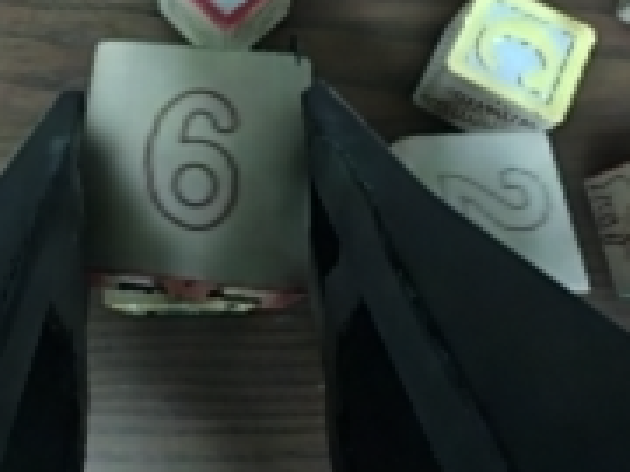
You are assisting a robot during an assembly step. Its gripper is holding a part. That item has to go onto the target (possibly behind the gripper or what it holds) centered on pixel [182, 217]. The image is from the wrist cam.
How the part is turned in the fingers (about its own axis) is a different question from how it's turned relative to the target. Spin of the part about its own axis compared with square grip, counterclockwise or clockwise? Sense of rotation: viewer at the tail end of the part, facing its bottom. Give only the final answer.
Clockwise
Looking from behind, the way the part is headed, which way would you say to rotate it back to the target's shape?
Counterclockwise.
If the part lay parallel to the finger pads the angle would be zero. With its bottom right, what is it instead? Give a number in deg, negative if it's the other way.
1
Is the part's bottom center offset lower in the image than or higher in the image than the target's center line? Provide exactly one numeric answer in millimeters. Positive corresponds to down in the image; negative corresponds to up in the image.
0
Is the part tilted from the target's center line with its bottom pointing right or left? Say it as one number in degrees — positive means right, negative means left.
0
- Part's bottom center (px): (193, 200)
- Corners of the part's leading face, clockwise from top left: (119, 106), (284, 120), (280, 308), (93, 287)
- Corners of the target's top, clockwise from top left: (109, 140), (252, 138), (263, 303), (104, 304)
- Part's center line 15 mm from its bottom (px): (193, 180)
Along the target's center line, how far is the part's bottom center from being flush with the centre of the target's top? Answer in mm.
Can't tell exactly when looking along the axis: roughly 14 to 29 mm. A look from the side would help.
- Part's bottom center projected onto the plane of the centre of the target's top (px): (193, 219)
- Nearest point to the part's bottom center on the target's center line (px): (180, 198)
